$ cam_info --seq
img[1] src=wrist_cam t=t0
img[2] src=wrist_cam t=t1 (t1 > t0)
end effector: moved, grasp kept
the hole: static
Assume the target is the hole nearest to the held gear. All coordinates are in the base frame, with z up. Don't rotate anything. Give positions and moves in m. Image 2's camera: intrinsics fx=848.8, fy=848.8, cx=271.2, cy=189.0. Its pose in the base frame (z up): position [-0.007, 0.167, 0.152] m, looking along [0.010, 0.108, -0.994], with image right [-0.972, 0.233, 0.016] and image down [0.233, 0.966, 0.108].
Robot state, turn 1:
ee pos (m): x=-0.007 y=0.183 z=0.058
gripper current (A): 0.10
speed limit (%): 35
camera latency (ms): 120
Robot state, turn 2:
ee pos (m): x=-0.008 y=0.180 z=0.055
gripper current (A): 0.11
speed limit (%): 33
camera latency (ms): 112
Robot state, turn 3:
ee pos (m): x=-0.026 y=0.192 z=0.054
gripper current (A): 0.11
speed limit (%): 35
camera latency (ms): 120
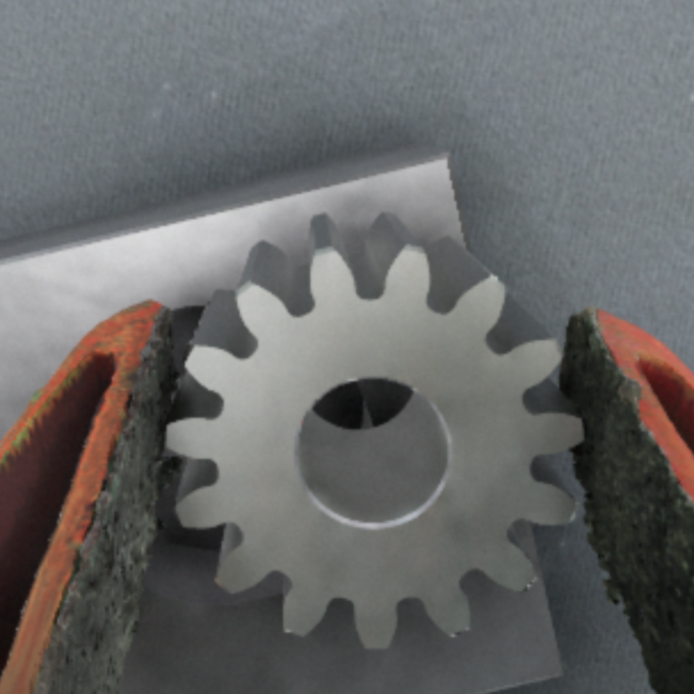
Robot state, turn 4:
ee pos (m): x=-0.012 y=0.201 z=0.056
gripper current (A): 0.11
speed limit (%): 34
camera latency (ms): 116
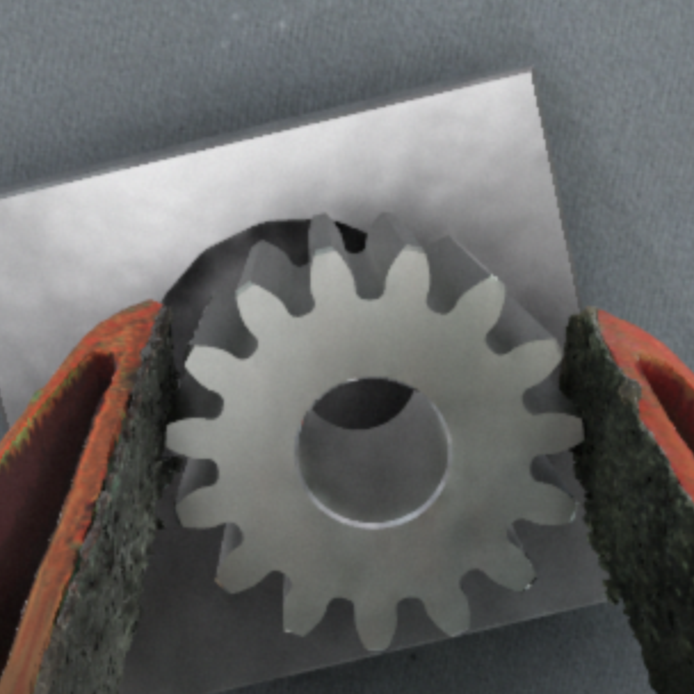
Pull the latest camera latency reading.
116 ms

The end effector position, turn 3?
x=-0.026 y=0.192 z=0.054

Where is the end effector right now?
x=-0.012 y=0.201 z=0.056

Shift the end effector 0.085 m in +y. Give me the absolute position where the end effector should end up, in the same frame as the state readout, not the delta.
x=-0.012 y=0.286 z=0.056
